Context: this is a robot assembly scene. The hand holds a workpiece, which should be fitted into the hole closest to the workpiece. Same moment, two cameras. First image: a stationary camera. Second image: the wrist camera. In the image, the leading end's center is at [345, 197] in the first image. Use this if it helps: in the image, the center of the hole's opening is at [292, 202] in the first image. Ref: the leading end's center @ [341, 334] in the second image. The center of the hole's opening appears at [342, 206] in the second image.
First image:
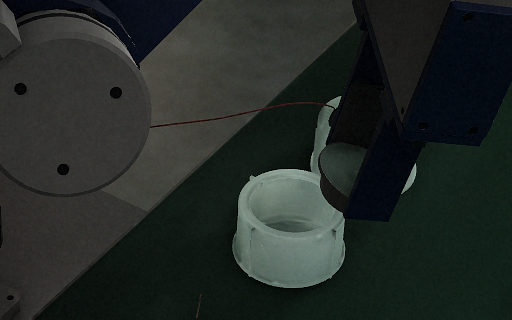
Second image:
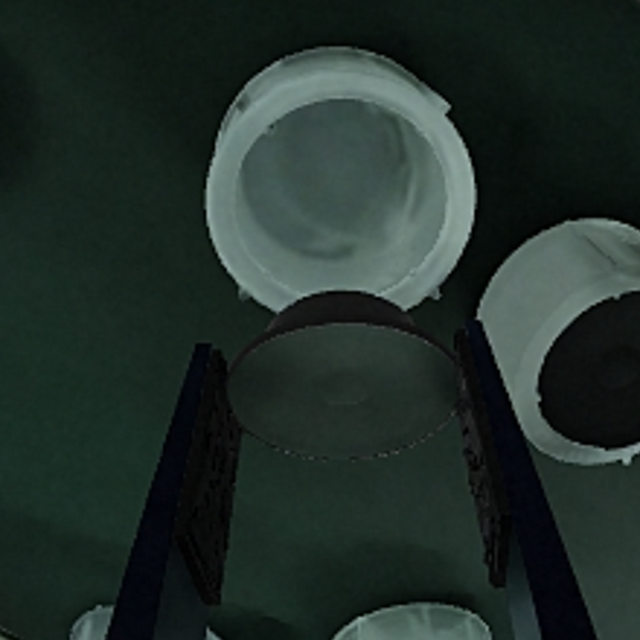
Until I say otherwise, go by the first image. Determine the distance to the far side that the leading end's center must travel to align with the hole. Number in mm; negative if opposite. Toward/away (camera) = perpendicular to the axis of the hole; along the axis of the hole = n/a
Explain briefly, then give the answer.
The first image: leading end at [345, 197], hole at [292, 202]
The second image: leading end at [341, 334], hole at [342, 206]
Let g be the gap along the axis, d the offset away from the first image's camera, and s the offset to the right in the first image
s ≈ 30.1 mm
In the first image it looks 5.7 mm out along the axis: 0.75 g + 0.66 d - 0.01 s = 5.7
In the second image it looks -5.7 mm across the axis (right is positive): 0.96 d - 0.29 s = -5.7
Solving: g = 5.2 mm, d = 3.2 mm
So: -3.2

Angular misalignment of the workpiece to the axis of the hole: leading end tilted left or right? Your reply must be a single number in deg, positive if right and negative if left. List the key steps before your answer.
Leading end at [345, 197]
10 mm back along its center line: [352, 185]
If it were straight, that would be at [346, 184]
The difference has a component of 6.3 px right
At about 1.74 px/mm, that's 6.3 / 1.74 = 3.6 mm
Its rear end leans asin(3.6 / 10) = 21° that way, so its leading end points left
So: -21

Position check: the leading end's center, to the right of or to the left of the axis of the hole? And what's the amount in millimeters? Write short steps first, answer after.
Leading end at [345, 197], hole at [292, 202]
Gap along the axis ≈ 5.2 mm
Pushed straight in, it lands at [344, 204]
Its miss has a component of 52.0 px right
Scale that way ≈ 1.72 px/mm
Offset = 52.0 / 1.72 = 30.2 mm
So: Right, 30.2 mm
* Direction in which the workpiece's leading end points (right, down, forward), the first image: [-0.40, 0.70, 0.59]
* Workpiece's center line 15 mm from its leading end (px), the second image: [343, 384]
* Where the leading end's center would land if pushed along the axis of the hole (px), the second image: [340, 324]

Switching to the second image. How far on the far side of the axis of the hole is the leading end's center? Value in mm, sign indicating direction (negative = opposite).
30.0

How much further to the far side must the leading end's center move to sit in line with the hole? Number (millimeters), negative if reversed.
-30.0

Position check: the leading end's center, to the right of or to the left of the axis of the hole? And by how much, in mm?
Left, 4.4 mm

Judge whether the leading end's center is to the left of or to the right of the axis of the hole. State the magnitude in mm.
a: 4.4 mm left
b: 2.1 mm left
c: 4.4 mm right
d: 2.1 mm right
a
